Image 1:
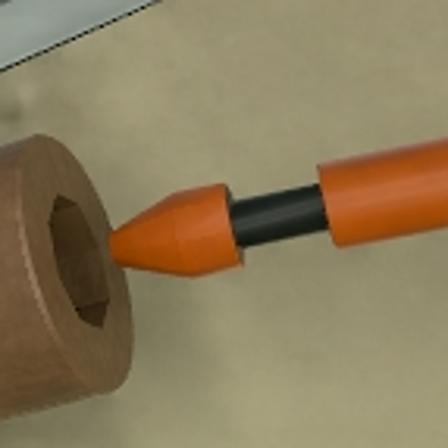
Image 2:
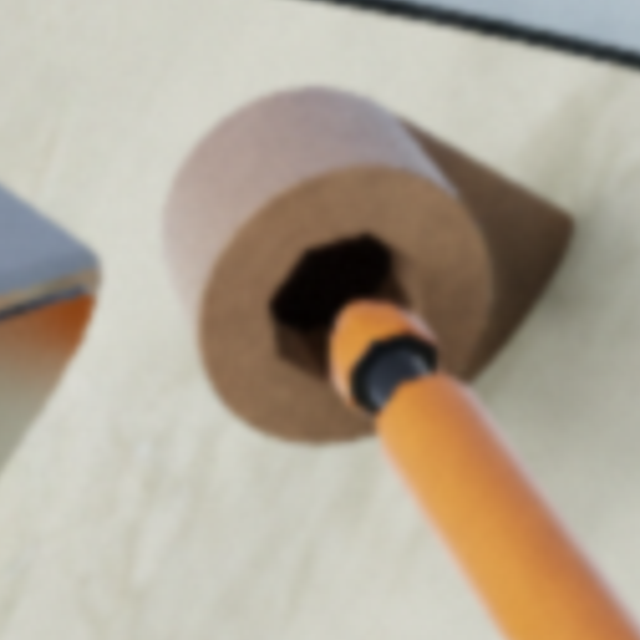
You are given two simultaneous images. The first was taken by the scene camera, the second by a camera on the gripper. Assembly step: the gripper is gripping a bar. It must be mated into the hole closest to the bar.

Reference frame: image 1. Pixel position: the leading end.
[111, 250]
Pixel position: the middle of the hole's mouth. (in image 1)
[79, 261]
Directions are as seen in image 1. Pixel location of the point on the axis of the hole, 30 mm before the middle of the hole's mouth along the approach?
[336, 186]
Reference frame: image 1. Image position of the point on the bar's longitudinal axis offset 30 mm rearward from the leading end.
[381, 195]
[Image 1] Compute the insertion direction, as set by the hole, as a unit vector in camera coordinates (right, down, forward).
[-0.90, 0.31, 0.31]
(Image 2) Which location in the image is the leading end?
[355, 318]
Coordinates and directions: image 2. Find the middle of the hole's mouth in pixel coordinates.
[346, 308]
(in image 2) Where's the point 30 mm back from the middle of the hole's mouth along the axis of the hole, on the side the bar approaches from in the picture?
[398, 401]
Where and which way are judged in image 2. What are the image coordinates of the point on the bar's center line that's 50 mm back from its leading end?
[513, 548]
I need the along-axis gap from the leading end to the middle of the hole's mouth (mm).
3.9 mm
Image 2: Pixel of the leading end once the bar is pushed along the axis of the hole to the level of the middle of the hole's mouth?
[348, 307]
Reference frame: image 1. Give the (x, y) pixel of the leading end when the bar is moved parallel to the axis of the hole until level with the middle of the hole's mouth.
[79, 259]
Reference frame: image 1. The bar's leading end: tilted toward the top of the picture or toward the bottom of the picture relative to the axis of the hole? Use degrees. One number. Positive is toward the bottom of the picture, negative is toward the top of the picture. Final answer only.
-5
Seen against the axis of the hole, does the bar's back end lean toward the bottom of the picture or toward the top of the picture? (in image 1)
down
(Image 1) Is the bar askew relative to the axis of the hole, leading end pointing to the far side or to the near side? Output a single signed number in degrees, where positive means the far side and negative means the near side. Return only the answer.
-8
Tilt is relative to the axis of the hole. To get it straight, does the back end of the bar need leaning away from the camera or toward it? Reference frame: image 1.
Toward the camera
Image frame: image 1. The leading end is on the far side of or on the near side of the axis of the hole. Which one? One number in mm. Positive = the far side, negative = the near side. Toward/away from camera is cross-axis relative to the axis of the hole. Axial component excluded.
0.2
